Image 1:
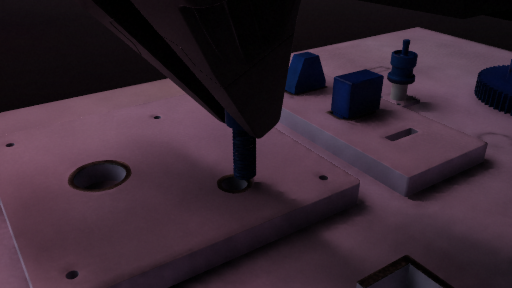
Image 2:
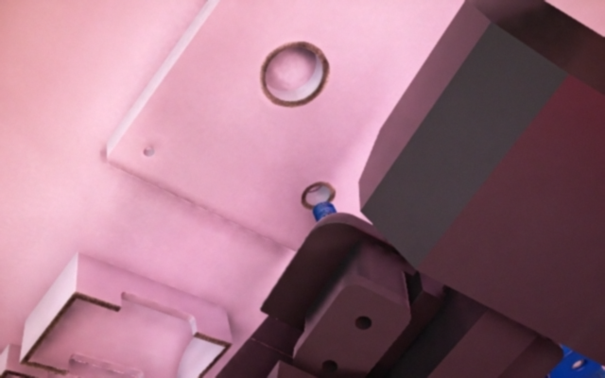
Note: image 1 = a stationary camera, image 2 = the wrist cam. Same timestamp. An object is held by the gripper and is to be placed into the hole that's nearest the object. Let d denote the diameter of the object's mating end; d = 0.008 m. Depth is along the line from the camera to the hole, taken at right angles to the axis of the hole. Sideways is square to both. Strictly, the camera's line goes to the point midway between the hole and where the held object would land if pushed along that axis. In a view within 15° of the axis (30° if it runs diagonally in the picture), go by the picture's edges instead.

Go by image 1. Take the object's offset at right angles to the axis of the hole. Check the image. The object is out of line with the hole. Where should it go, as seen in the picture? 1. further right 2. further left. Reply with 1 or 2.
2
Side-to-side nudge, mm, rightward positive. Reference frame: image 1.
-3.7 mm
